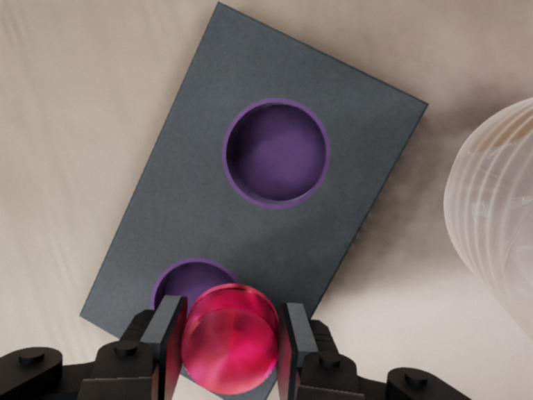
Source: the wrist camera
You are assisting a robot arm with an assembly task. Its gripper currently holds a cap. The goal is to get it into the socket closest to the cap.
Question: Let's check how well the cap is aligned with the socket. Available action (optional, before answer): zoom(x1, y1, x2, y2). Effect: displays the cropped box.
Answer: zoom(100, 120, 380, 400)
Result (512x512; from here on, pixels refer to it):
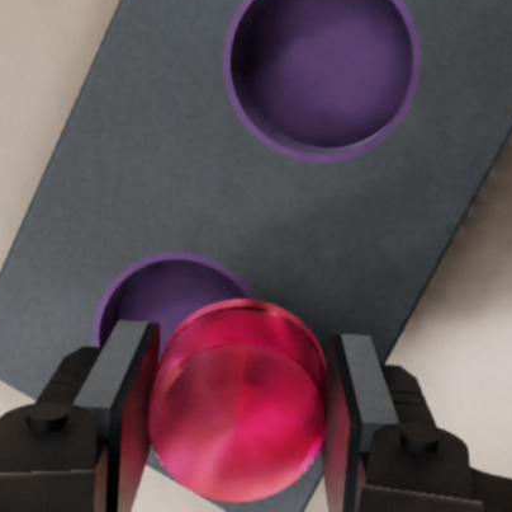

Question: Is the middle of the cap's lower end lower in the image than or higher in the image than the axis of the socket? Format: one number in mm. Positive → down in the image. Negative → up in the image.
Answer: 2.2
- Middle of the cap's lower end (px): (242, 377)

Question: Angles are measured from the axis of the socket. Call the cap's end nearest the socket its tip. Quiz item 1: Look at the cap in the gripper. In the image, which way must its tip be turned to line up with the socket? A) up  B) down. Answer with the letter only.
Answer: B

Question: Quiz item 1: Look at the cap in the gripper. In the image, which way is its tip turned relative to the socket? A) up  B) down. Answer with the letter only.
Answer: A

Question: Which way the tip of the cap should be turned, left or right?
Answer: It should be turned to the right.

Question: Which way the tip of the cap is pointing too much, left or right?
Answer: It points too much to the left.
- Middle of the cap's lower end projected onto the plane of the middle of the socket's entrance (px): (253, 359)
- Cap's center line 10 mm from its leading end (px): (239, 405)
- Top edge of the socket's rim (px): (178, 259)
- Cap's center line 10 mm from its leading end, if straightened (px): (228, 399)
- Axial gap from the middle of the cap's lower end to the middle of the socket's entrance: 8.7 mm
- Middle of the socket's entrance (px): (180, 344)
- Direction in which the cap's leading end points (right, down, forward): [-0.02, -0.23, 0.97]
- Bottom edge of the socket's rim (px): (181, 427)
